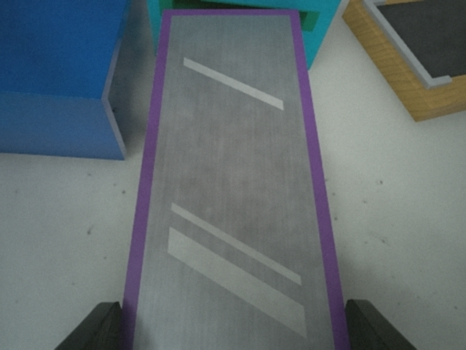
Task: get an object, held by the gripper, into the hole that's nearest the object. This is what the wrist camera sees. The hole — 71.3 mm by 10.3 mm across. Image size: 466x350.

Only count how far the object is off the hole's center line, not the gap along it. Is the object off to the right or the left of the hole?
It's off to the left.
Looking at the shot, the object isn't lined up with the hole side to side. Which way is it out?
Left
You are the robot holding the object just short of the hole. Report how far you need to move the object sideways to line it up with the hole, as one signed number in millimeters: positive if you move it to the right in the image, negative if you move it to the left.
+5.0 mm
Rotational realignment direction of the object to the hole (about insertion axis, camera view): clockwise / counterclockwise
clockwise
